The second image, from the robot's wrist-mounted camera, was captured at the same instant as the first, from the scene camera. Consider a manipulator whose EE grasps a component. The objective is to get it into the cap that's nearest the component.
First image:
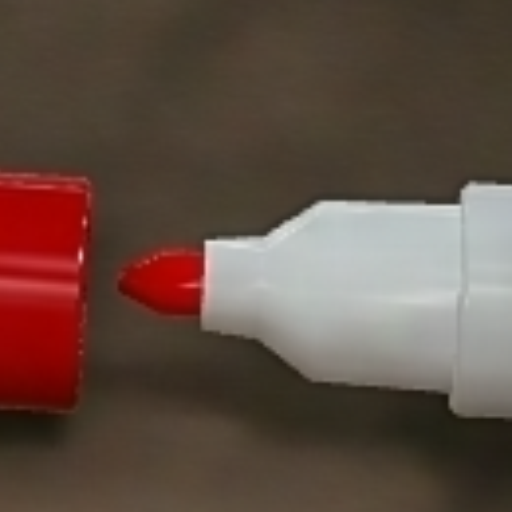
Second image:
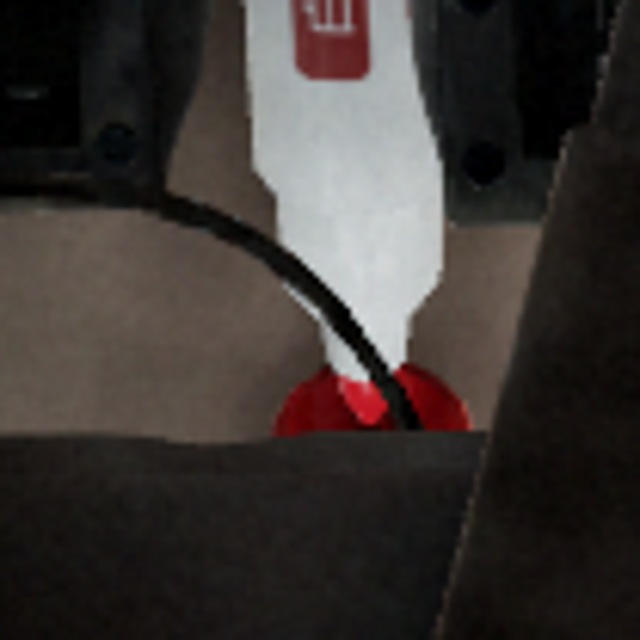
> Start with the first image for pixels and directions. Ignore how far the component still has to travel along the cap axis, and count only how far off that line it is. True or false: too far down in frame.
False
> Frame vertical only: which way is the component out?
Toward the top
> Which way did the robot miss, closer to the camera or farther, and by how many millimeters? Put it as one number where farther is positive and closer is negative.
-1.0 mm
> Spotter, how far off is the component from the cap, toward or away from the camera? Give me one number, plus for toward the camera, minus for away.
+1.0 mm
